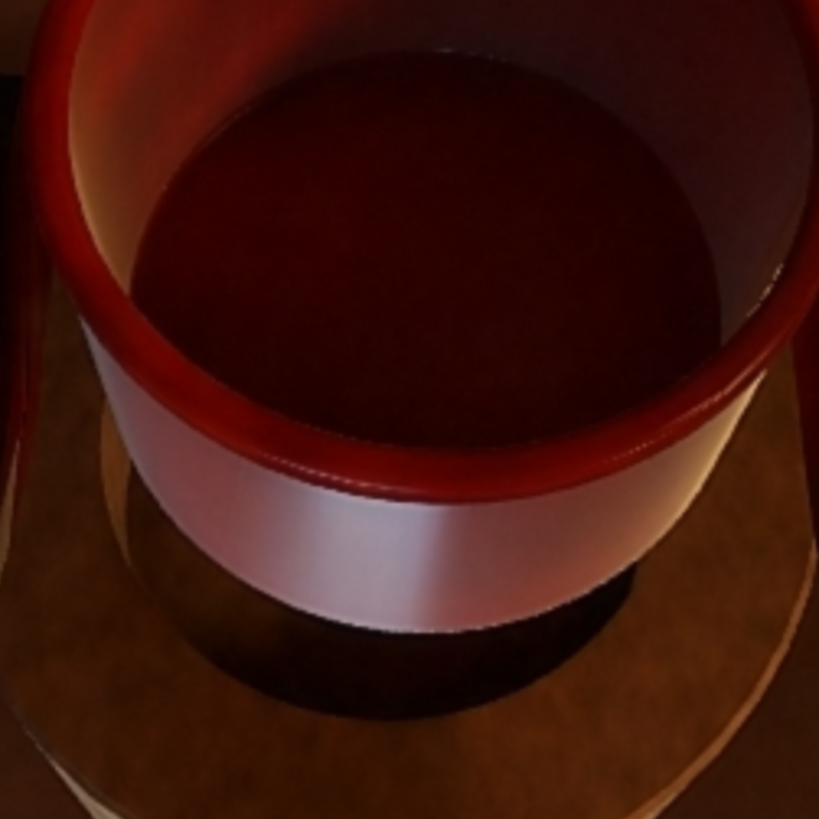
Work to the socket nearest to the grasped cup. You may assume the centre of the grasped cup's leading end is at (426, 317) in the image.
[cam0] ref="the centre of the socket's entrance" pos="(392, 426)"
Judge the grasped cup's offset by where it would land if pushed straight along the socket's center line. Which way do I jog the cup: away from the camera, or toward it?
toward
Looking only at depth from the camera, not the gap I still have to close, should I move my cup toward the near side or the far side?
Toward the near side.
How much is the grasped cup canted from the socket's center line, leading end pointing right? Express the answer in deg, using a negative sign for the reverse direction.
0.4
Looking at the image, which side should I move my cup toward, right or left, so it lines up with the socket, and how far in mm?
Left, 2.0 mm
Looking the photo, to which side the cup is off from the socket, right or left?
Right
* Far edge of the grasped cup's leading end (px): (449, 47)
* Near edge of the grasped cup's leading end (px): (399, 635)
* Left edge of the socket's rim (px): (104, 403)
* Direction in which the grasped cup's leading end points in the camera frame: [-0.08, 0.48, 0.88]
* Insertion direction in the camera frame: [-0.08, 0.46, 0.88]
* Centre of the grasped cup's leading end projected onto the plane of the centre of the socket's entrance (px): (416, 418)
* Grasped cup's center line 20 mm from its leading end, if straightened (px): (438, 206)
